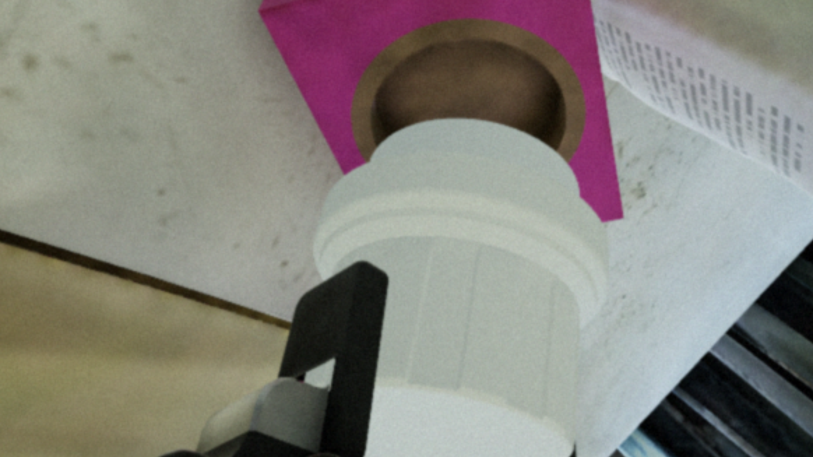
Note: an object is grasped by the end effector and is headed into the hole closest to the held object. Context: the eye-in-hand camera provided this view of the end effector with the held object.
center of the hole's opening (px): (468,125)
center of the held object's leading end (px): (472,191)
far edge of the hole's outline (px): (472,197)
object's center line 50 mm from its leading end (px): (443,369)
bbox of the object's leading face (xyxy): [368, 117, 579, 249]
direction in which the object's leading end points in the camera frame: [0.13, -0.76, 0.63]

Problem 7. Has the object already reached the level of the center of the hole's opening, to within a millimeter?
no
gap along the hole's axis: 30 mm
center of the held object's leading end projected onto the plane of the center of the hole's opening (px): (469,126)

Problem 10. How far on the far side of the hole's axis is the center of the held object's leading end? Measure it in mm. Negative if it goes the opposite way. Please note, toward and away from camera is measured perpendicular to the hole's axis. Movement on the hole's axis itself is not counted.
0

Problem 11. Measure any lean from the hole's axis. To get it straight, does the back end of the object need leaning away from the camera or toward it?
Toward the camera

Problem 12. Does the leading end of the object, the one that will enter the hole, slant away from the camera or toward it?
toward

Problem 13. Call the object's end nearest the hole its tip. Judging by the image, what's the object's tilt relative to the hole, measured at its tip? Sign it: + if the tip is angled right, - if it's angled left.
10°

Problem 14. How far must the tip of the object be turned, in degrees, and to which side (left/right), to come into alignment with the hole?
10 degrees, left
